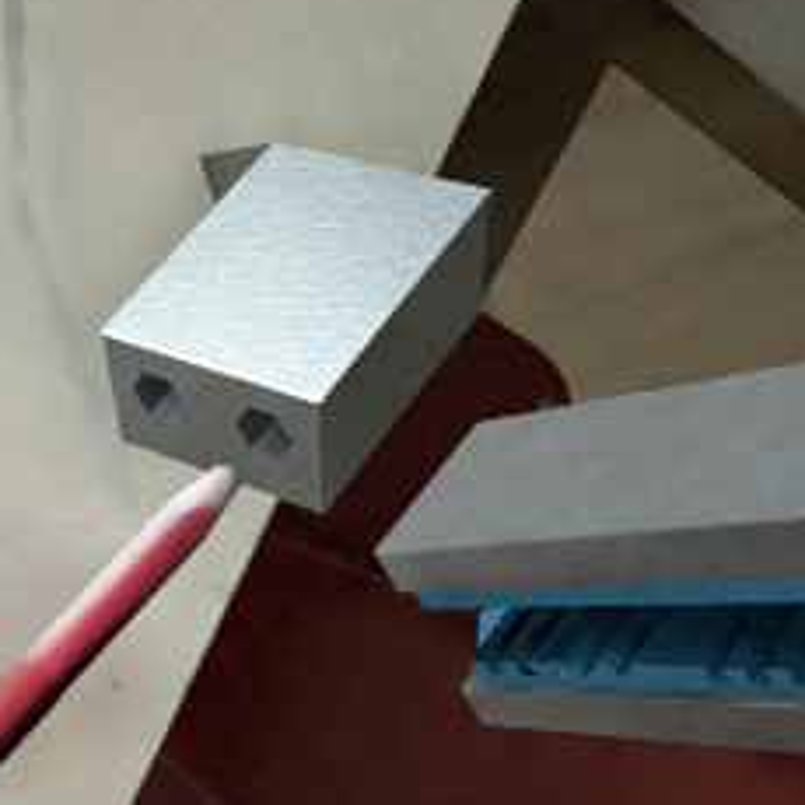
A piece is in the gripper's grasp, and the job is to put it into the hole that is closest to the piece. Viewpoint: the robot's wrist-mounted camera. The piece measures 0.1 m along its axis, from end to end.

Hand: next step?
Swing the piece's back end 3° right and 2° toward the camera, pivoting on its leading end. Then guide it straight in.
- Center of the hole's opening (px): (263, 433)
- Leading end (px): (236, 468)
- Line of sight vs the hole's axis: 53°
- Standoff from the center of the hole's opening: 0.88 cm
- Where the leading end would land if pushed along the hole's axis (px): (265, 433)
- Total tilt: 4°
